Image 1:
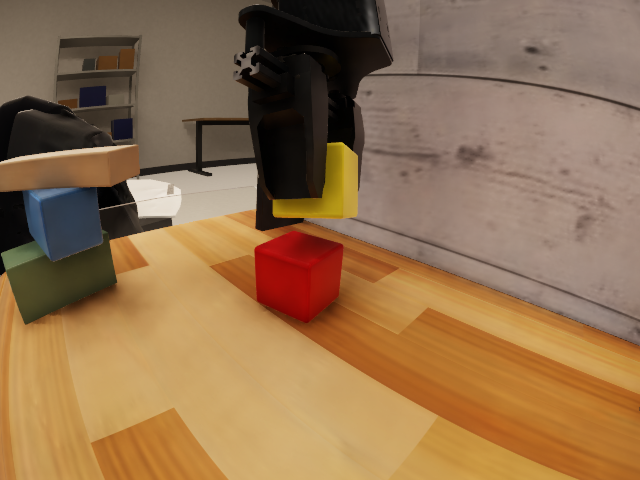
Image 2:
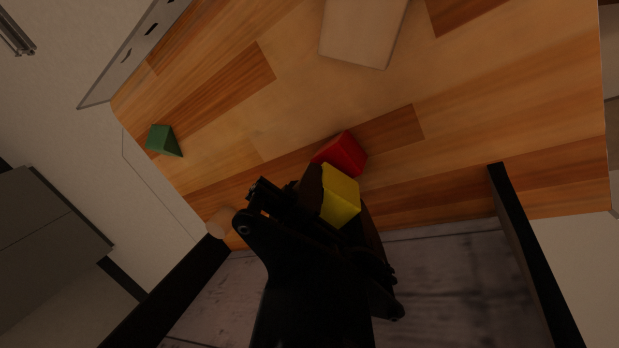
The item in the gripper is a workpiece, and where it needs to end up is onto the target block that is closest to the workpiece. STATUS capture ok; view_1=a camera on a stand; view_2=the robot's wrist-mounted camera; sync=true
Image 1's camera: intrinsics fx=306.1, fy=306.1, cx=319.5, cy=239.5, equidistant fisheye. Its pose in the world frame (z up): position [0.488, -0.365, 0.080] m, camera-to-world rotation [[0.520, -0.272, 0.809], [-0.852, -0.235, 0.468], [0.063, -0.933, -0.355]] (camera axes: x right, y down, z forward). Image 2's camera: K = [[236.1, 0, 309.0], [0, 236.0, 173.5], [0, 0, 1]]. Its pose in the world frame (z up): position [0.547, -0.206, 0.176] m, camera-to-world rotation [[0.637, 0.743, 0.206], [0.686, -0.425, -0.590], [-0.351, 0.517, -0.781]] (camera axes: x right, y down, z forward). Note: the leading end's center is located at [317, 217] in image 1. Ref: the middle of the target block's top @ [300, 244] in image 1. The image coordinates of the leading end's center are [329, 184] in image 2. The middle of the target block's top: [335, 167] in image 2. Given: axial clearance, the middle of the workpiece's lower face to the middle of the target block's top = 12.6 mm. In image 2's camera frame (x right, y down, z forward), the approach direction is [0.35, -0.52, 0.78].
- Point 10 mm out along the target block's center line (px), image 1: [301, 223]
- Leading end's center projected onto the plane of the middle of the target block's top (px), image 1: [316, 244]
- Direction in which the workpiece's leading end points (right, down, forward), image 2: [0.10, -0.57, 0.82]
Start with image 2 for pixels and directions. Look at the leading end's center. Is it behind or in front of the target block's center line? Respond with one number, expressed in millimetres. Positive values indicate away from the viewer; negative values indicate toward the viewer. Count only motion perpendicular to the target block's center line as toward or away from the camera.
6.8
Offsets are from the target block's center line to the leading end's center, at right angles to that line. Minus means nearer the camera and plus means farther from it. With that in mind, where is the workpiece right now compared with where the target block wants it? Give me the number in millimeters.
+6.8 mm
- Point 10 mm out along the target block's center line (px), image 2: [331, 174]
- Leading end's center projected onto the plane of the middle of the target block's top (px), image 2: [334, 175]
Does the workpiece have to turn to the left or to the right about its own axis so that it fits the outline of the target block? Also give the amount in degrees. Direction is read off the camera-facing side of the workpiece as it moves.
Right, 13°
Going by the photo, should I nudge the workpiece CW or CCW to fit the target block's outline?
Nudge it 13° CW.
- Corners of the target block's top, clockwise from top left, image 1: [252, 246], [293, 229], [345, 243], [309, 265]
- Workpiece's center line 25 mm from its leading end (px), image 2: [328, 208]
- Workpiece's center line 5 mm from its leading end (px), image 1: [318, 205]
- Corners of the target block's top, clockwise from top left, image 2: [308, 161], [337, 142], [362, 174], [332, 189]
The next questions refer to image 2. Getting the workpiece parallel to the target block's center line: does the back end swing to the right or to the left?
Left
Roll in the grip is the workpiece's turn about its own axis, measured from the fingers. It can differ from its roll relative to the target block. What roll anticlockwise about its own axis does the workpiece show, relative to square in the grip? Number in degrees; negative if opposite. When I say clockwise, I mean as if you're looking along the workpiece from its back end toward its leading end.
6
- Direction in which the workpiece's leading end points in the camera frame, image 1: [-0.01, 0.99, 0.11]
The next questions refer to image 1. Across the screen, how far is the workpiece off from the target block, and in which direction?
7.0 mm to the right
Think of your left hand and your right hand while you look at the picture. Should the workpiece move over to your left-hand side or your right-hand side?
It should move over to the left-hand side.
